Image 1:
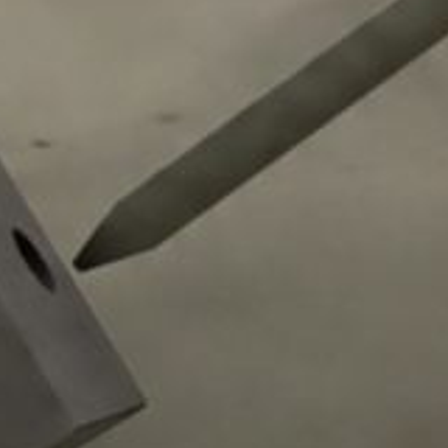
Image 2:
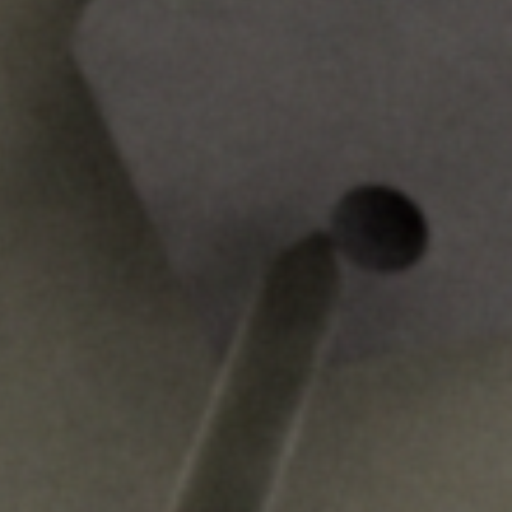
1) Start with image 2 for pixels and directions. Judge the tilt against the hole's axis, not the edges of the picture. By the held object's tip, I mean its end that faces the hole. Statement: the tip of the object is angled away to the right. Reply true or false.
false
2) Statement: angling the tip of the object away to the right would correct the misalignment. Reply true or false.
true
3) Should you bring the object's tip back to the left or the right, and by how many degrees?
The right, 2°
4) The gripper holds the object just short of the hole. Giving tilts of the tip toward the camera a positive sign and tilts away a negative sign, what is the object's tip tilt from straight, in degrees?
-4°
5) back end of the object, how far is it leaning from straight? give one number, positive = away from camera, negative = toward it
-4°
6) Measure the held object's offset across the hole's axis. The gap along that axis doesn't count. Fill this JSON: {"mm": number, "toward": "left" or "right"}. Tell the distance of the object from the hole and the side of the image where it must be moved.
{"mm": 3, "toward": "right"}
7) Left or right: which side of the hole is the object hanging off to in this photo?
left
